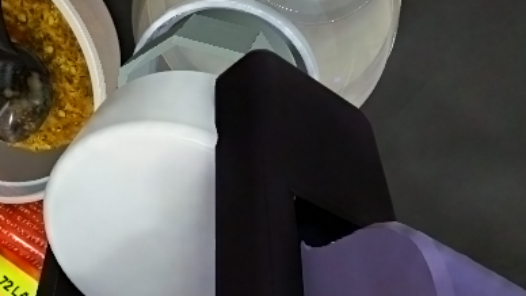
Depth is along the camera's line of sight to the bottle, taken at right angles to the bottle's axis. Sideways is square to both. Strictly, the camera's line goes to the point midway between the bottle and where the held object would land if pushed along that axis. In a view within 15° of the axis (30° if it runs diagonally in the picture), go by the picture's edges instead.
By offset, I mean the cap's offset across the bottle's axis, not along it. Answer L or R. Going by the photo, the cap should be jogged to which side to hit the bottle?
L

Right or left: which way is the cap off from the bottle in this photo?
It's off to the right.

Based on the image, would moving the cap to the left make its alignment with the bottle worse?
No

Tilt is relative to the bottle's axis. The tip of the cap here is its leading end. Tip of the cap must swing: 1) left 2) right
2

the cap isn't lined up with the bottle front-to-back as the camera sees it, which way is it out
back, away from the camera

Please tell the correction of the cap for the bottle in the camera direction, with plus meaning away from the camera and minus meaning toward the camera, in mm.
-1 mm
